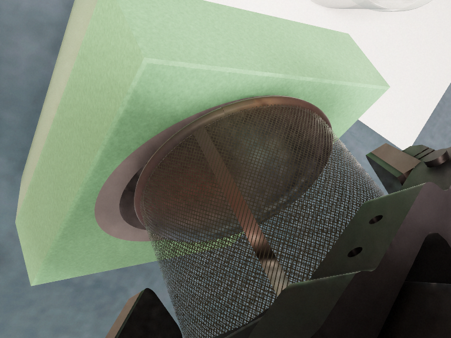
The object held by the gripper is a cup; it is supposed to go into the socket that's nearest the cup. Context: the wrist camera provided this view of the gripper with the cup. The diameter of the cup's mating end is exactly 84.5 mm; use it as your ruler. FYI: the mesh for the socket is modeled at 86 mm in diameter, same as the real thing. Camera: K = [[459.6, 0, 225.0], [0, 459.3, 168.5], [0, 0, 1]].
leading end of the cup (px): (236, 175)
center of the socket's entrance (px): (214, 179)
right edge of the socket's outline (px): (301, 135)
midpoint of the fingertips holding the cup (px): (269, 244)
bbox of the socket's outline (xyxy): [119, 113, 300, 230]
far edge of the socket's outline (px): (231, 209)
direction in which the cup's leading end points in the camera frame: [-0.36, -0.74, 0.57]
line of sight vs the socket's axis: 65°
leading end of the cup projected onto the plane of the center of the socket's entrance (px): (226, 155)

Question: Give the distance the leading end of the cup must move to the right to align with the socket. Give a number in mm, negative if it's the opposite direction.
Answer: -9.0

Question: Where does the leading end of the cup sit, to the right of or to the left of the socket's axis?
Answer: right

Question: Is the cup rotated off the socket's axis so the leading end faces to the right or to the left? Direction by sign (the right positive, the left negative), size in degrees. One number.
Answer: 1

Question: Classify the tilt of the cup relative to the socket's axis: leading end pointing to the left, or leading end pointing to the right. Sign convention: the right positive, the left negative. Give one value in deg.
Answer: 1

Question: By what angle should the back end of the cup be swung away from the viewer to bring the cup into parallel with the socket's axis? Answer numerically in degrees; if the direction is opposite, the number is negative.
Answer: 9

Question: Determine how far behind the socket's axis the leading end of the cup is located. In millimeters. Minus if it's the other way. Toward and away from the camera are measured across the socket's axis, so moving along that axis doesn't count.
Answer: -15.3

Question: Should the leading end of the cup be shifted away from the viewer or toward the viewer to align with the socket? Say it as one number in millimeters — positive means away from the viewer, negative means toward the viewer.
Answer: 15.3
